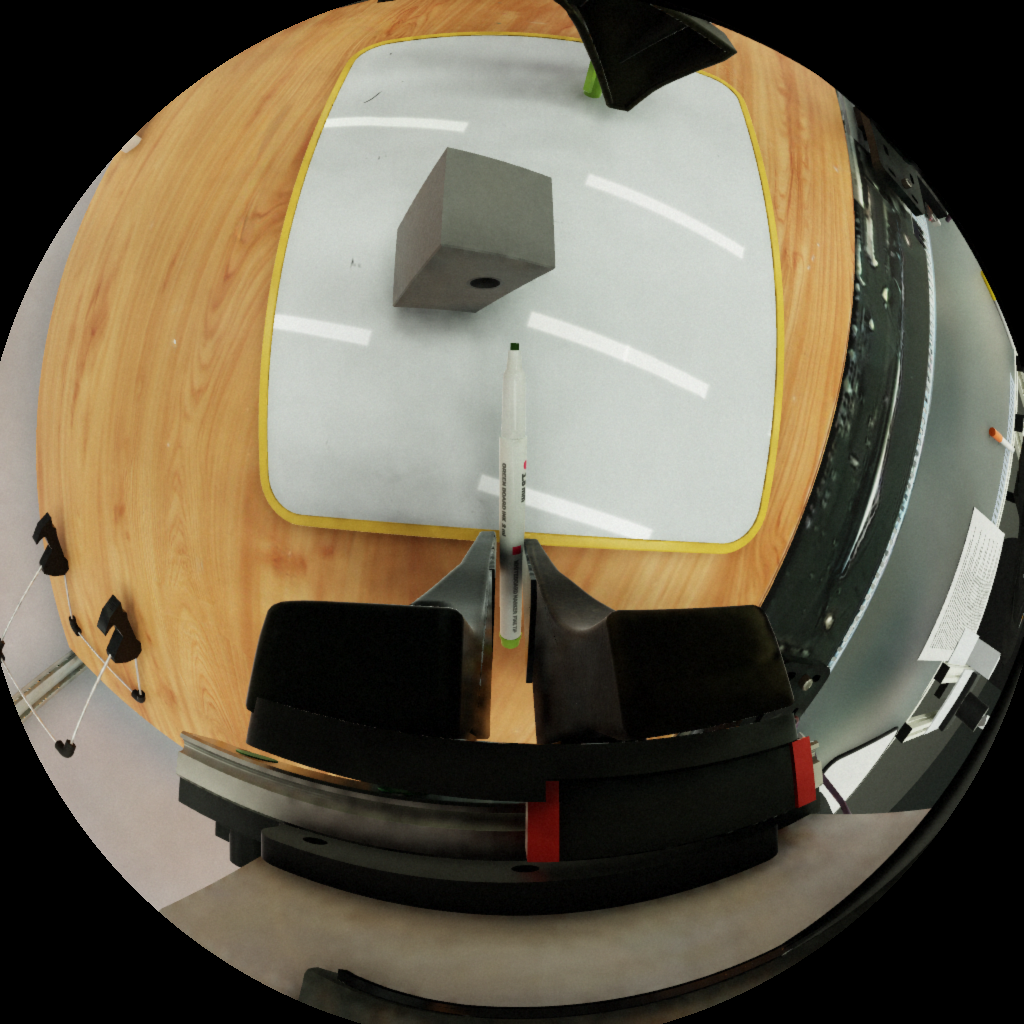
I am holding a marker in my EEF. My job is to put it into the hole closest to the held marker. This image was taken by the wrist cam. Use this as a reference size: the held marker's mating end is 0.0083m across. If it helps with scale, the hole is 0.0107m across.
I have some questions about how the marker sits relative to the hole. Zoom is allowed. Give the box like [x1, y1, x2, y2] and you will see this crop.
[430, 240, 620, 430]
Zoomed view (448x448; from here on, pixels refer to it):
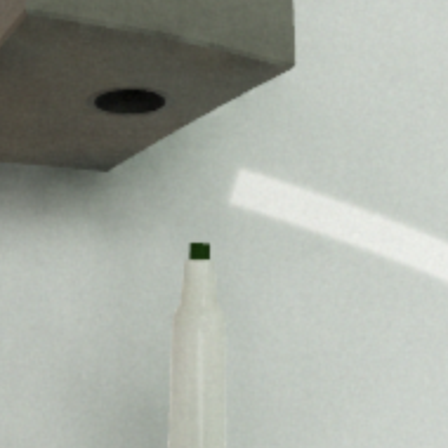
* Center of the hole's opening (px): (129, 102)
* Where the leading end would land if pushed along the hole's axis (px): (198, 90)

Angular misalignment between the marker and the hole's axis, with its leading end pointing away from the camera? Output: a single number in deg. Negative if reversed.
-11

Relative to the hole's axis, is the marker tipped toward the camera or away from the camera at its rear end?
Away

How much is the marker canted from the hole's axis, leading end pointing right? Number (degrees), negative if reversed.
1
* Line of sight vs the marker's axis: 89°
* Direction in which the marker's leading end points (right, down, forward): [0.01, -0.91, -0.43]

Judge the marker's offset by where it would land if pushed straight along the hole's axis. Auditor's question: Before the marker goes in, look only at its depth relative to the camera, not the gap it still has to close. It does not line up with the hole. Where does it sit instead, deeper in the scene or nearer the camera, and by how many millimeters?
Nearer the camera, 4.9 mm

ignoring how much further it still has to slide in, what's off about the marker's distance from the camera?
it's too close
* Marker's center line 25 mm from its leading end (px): (197, 412)
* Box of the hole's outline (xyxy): [94, 89, 165, 113]
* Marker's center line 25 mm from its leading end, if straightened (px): (200, 415)
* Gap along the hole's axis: 24.0 mm
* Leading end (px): (199, 243)
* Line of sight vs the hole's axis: 69°
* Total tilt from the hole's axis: 11°
